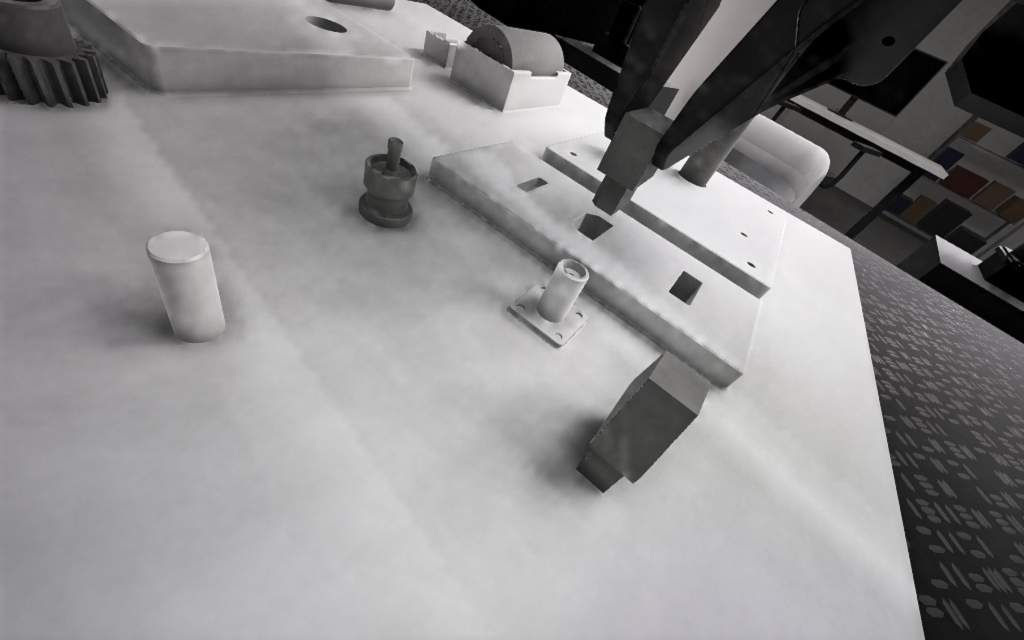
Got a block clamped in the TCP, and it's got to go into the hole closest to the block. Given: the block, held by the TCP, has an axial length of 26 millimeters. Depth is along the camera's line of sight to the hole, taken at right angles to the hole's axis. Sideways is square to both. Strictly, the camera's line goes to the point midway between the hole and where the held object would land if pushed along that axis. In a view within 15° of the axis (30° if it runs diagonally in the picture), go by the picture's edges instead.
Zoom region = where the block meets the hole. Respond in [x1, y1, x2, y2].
[510, 90, 720, 300]
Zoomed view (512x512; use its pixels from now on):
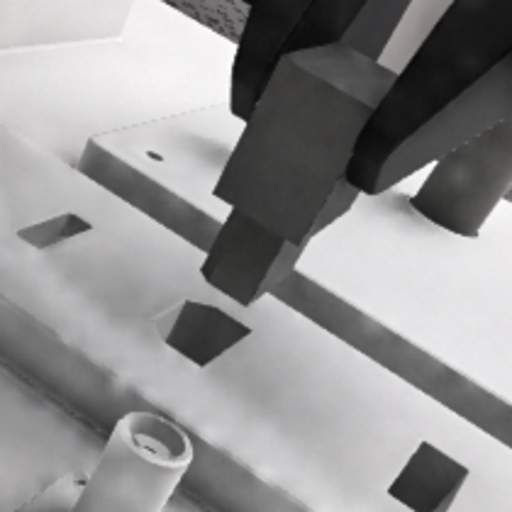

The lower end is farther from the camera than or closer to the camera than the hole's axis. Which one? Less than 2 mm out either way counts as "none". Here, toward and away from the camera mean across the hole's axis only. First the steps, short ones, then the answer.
Lower end at [243, 274], hole at [199, 328]
Gap along the axis ≈ 11.6 mm
Pushed straight in, it lands at [202, 347]
Its miss has a component of 15.3 px closer to the camera
Scale that way ≈ 3.11 px/mm
Offset = 15.3 / 3.11 = 4.9 mm
So: Closer

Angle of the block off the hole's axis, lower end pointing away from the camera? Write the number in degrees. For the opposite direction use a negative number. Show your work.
If it were straight, the block would be seen about 69° from end-on
It's seen about 68° from end-on
Its rear end leans 69 - 68 = 1° closer to the camera, so its lower end points farther from the camera
So: +1

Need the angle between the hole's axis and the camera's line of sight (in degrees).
66

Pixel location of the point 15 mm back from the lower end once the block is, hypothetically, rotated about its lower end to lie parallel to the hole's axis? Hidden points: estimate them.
[304, 166]

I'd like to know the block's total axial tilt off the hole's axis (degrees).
1
